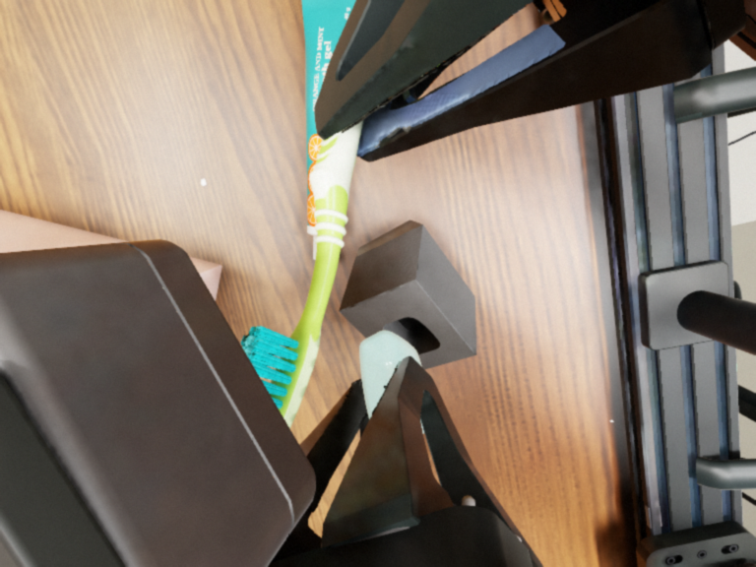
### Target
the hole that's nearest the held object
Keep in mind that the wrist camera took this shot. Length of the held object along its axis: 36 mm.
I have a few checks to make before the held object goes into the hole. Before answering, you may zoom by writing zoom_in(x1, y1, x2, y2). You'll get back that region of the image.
zoom_in(310, 240, 510, 440)
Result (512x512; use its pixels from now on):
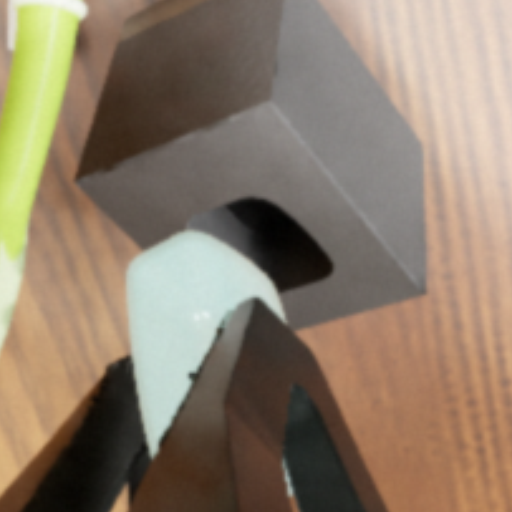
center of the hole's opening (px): (257, 249)
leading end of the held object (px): (196, 266)
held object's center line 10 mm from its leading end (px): (205, 320)
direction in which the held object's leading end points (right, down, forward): [-0.12, -0.71, 0.69]
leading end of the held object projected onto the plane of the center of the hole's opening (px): (206, 209)
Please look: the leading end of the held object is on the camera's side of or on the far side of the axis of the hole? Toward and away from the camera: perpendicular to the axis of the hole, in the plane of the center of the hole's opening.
camera's side
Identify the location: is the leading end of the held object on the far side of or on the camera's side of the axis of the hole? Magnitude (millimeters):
8 mm to the camera's side
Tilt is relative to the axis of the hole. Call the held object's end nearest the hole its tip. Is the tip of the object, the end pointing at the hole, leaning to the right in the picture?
No
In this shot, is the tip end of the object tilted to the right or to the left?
It's tilted to the left.
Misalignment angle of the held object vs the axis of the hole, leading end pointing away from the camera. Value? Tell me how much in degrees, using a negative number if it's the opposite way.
-2
